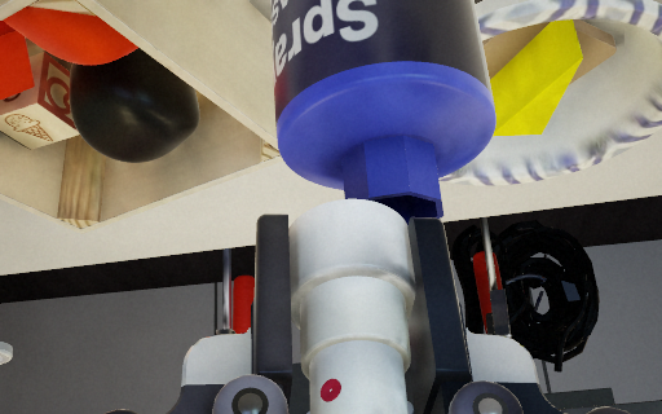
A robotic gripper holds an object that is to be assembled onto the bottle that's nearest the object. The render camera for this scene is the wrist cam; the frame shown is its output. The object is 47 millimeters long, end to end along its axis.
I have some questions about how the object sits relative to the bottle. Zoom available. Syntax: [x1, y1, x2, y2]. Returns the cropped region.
[170, 44, 540, 414]
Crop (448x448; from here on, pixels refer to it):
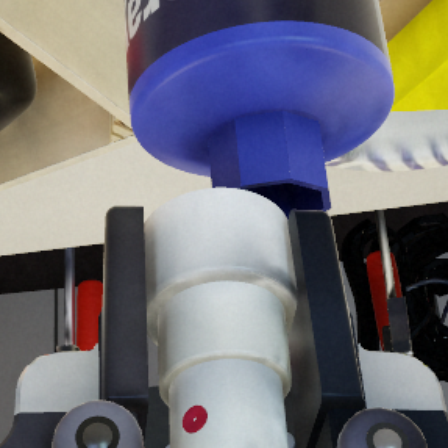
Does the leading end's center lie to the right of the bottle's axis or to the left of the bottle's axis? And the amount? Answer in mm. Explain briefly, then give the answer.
Leading end at (215, 238), bottle at (273, 207)
Gap along the axis ≈ 5.2 mm
Pushed straight on, it lands at (212, 212)
Its miss has a component of 60.9 px to the left
Scale that way ≈ 5.48 px/mm
Offset = 60.9 / 5.48 = 11.1 mm
Final answer: 11.1 mm left
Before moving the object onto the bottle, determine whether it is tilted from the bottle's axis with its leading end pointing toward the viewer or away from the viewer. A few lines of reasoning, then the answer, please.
If it were straight, the object would be seen about 66° from end-on
It's seen about 50° from end-on
Its tail end leans 66 - 50 = 16° toward the viewer, so its leading end points away from the viewer
Final answer: away
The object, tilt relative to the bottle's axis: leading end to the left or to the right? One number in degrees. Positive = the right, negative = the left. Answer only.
-1
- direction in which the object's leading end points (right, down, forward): [-0.05, -0.74, 0.68]
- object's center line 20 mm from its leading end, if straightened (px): (223, 346)
